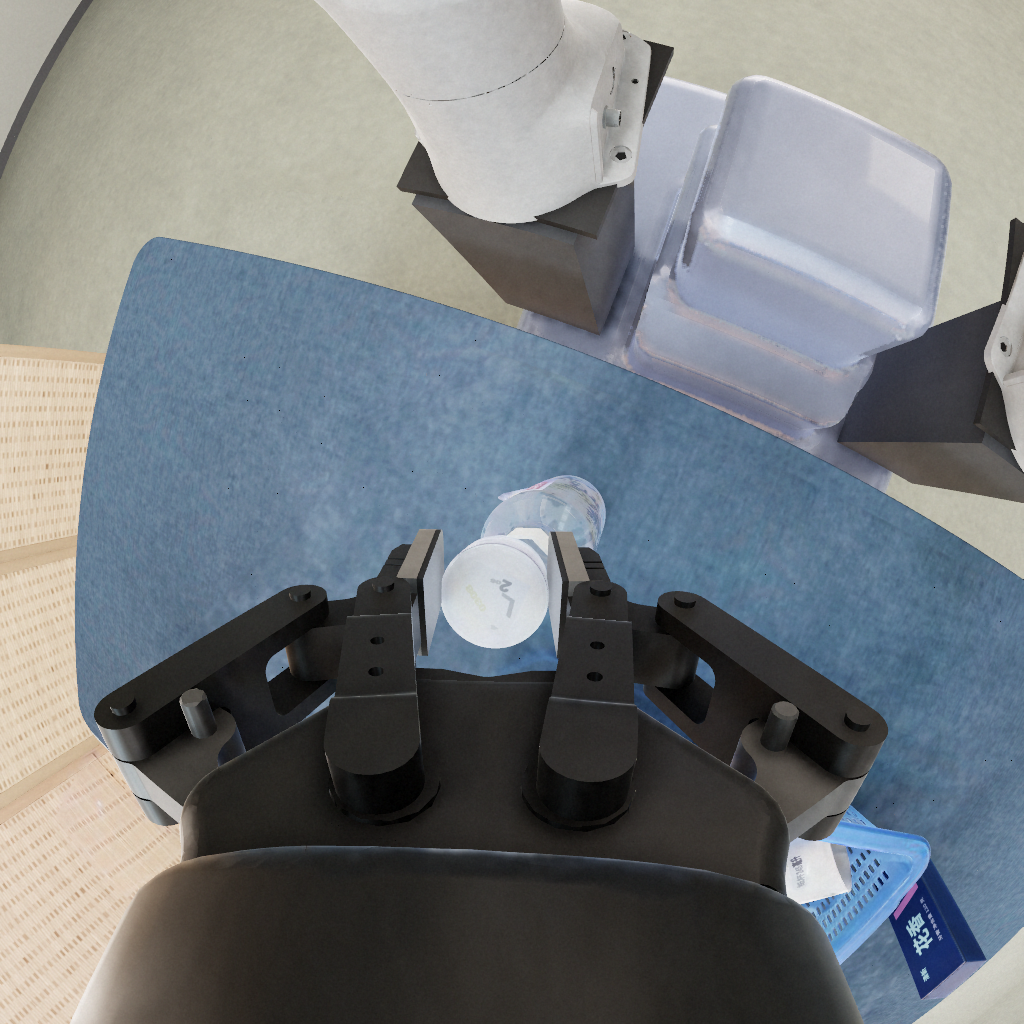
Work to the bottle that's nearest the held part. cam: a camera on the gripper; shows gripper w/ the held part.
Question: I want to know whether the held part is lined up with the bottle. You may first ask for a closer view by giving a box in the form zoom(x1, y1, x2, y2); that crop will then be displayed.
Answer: zoom(440, 460, 600, 620)
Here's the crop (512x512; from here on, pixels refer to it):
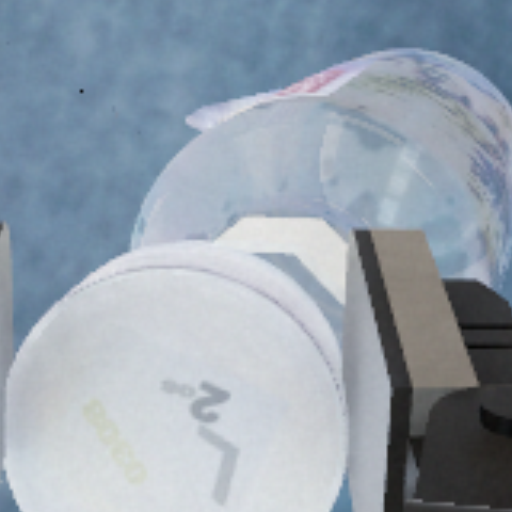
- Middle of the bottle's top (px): (255, 340)
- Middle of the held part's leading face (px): (191, 394)
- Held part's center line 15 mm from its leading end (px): (177, 424)
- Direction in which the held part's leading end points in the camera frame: [0.07, -0.06, 1.00]
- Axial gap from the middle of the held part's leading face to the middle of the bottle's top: 37 mm
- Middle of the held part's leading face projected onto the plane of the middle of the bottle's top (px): (262, 320)
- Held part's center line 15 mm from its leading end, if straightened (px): (153, 433)
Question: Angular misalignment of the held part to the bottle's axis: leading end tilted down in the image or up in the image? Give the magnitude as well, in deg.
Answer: Down, 4°
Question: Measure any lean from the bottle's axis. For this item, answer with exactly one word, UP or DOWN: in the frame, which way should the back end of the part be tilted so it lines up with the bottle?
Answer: DOWN
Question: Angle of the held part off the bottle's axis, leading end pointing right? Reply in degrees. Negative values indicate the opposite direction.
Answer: -9
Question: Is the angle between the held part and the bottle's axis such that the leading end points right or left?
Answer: Left
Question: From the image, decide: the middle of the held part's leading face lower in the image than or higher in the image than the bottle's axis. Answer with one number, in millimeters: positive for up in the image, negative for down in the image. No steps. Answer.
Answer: 3
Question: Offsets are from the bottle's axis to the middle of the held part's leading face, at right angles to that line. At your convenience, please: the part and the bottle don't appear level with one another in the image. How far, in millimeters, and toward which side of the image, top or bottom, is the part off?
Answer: Toward the top, 3 mm
